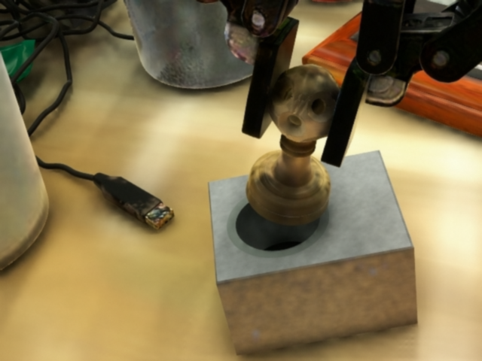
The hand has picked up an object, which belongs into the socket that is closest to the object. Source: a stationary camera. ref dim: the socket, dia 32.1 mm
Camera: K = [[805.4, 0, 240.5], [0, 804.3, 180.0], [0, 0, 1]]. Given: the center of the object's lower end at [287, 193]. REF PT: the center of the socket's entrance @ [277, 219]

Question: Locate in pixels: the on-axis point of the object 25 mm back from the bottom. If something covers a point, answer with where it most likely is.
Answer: [297, 146]
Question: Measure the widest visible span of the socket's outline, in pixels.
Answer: 85
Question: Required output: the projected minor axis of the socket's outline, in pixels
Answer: 58
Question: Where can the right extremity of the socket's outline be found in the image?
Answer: [319, 211]
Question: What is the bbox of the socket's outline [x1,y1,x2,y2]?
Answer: [235, 191, 319, 250]
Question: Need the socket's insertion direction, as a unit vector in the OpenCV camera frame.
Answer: [0.17, 0.75, 0.64]
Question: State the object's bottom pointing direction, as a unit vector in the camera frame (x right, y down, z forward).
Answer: [-0.10, 0.67, 0.73]
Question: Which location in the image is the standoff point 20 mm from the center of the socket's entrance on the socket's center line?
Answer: [269, 180]
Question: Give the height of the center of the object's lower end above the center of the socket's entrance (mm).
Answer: 8.6
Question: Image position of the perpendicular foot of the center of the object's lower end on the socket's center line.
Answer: [274, 203]
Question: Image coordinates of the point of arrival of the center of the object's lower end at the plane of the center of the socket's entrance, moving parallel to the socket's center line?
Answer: [290, 210]
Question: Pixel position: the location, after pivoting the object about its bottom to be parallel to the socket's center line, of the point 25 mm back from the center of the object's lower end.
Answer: [278, 141]
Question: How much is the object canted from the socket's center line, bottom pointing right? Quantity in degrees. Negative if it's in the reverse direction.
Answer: -15
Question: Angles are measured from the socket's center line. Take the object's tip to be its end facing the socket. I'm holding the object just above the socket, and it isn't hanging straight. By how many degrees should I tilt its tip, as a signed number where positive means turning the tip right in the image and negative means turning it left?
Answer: 15°
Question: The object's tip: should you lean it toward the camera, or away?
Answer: toward
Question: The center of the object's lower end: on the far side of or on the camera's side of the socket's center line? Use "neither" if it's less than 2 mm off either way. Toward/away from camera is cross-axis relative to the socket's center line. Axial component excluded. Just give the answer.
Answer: far side
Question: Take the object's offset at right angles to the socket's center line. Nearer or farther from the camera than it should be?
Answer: farther
